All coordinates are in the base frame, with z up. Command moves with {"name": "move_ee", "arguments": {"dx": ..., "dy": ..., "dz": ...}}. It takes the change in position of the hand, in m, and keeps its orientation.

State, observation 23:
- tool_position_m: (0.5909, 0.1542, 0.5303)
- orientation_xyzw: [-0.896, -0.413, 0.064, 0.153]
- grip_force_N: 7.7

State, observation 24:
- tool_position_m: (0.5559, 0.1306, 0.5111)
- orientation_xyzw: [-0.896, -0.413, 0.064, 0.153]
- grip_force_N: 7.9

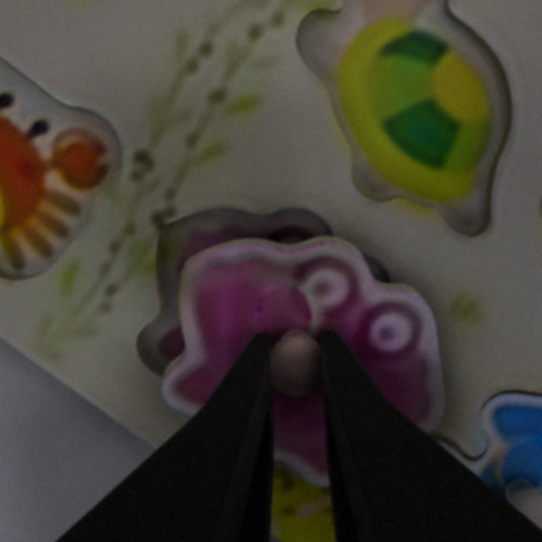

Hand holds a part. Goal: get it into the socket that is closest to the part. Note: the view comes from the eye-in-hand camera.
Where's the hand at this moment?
(0.5559, 0.1306, 0.5111)
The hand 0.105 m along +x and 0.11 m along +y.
{"name": "move_ee", "arguments": {"dx": 0.1050, "dy": 0.1100, "dz": 0.0000}}
